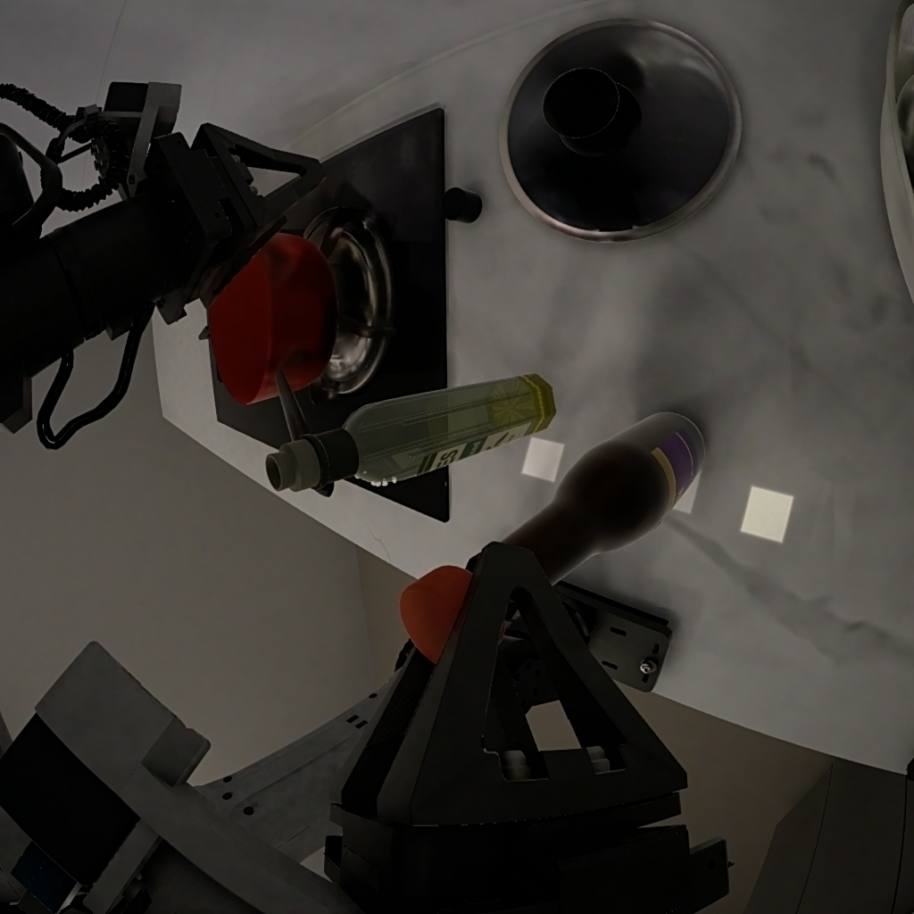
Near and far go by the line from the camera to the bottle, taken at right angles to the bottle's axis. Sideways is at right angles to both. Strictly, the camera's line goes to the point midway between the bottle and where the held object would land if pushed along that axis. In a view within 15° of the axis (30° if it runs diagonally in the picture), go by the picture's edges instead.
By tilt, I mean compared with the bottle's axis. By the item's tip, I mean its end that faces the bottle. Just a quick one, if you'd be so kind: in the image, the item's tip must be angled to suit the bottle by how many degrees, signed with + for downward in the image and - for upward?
+2°
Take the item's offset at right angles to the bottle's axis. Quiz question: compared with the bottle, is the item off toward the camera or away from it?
Toward it
